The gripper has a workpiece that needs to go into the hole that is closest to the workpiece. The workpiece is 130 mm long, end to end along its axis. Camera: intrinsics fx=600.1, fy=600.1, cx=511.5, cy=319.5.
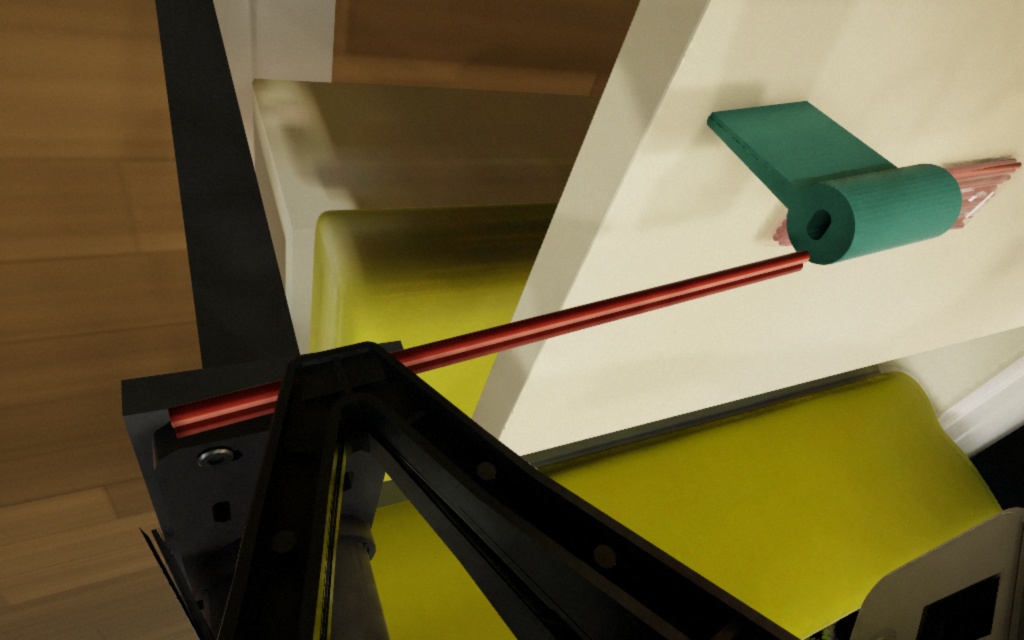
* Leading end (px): [801, 260]
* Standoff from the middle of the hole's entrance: 10.3 mm

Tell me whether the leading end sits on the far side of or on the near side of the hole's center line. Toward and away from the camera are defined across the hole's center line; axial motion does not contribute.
Near side

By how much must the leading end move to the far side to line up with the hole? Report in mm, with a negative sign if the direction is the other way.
2.3

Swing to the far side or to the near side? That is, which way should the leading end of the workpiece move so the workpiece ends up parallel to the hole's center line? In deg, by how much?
Near side, 4°

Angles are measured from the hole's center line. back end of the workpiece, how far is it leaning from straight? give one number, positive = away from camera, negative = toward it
-4°
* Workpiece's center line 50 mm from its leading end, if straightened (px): [617, 305]
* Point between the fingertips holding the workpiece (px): [344, 374]
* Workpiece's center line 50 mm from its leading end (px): [628, 305]
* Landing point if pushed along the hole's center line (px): [833, 252]
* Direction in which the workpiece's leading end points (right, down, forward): [0.88, -0.22, 0.42]
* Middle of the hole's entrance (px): [818, 224]
